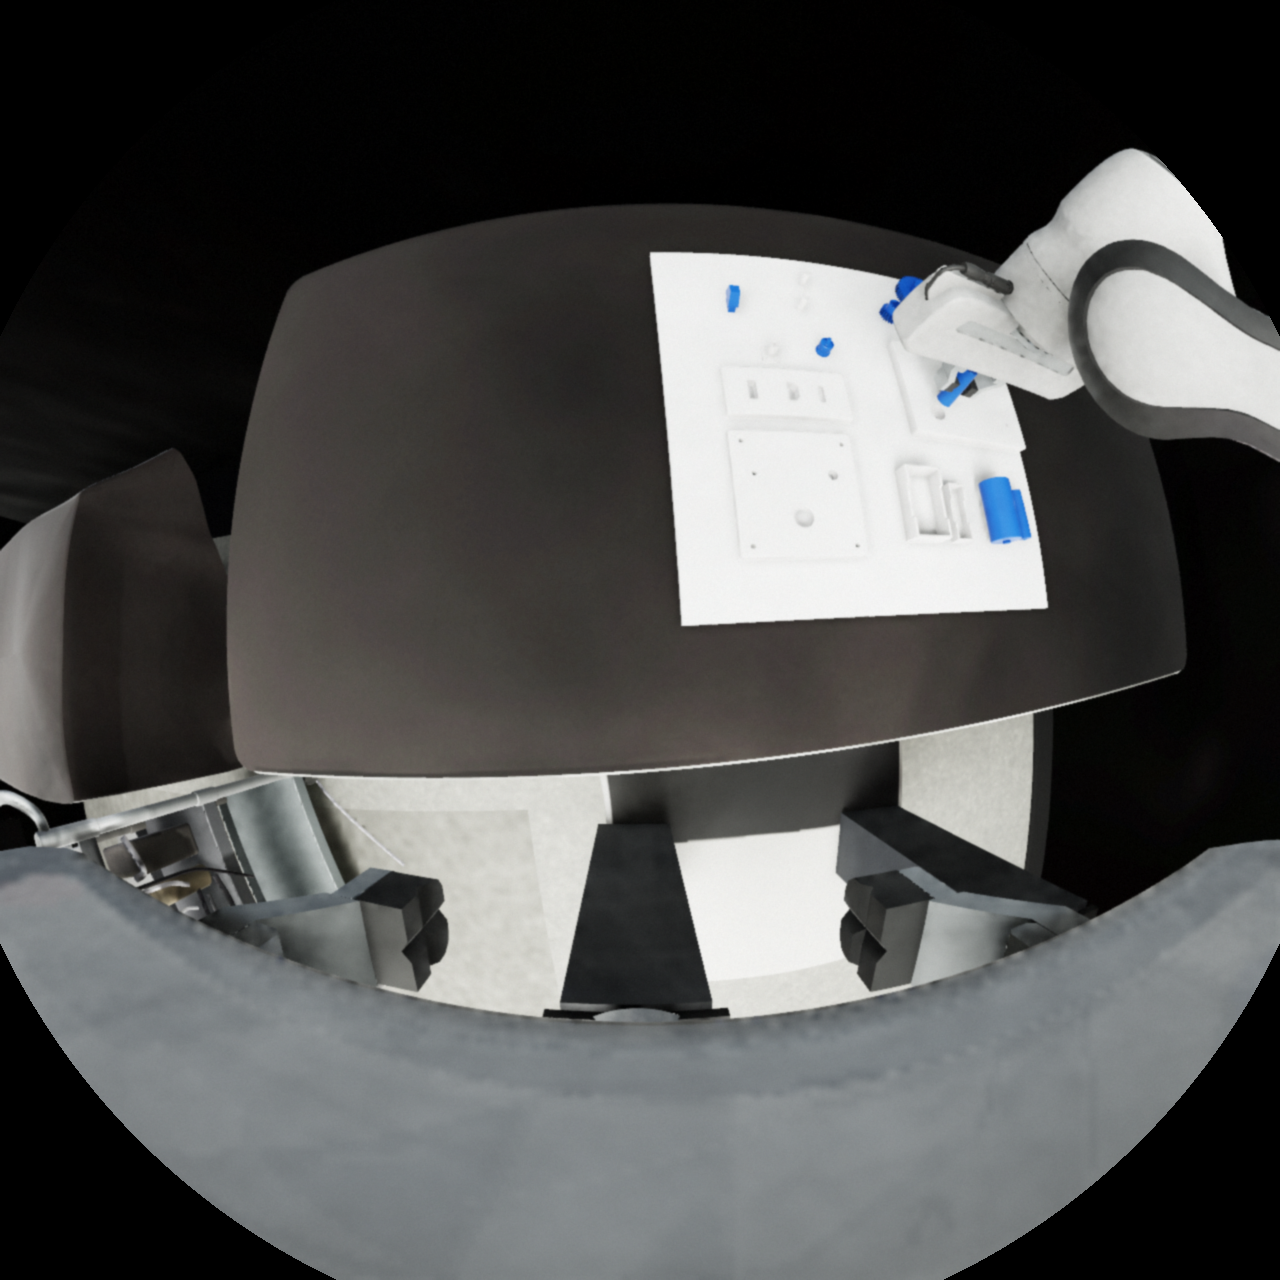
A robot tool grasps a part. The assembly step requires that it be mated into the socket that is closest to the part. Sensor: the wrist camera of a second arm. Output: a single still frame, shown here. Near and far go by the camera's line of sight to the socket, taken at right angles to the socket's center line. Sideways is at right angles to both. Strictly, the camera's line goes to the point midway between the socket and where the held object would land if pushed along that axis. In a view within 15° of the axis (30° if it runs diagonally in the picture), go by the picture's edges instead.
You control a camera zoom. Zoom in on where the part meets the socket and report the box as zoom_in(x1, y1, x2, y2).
zoom_in(900, 340, 1000, 440)
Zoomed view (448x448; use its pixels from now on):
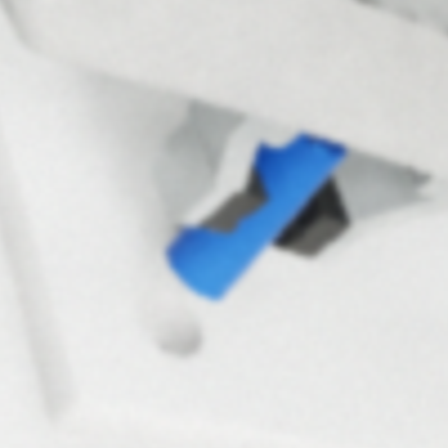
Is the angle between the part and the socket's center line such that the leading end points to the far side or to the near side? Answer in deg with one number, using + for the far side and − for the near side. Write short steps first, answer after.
Leading end at (195,272)
30 mm back along its center line: (268,184)
If it were straight, that would be at (270,207)
The difference has a component of 16.4 px to the far side
At about 2.81 px/mm, that's 16.4 / 2.81 = 5.8 mm
Its tail end leans asin(5.8 / 30) = 11° that way, so its leading end points to the near side
So: -11
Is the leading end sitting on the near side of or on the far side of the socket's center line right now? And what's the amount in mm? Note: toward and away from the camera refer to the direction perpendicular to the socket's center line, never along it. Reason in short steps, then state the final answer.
Leading end at (195,272), socket at (171,321)
Gap along the axis ≈ 10.8 mm
Pushed straight in, it lands at (169,294)
Its miss has a component of 16.3 px to the far side
Scale that way ≈ 2.91 px/mm
Offset = 16.3 / 2.91 = 5.6 mm
So: far side, 5.6 mm
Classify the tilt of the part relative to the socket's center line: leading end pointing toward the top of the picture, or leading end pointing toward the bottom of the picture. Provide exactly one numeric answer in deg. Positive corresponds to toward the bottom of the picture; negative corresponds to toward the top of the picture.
7
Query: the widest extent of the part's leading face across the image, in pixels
77 px
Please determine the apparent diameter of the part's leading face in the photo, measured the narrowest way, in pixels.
35 px
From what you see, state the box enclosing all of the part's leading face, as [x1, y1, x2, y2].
[164, 243, 226, 301]
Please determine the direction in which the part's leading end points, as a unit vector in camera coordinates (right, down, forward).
[-0.08, 0.27, 0.96]
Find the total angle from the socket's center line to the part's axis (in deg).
13 deg
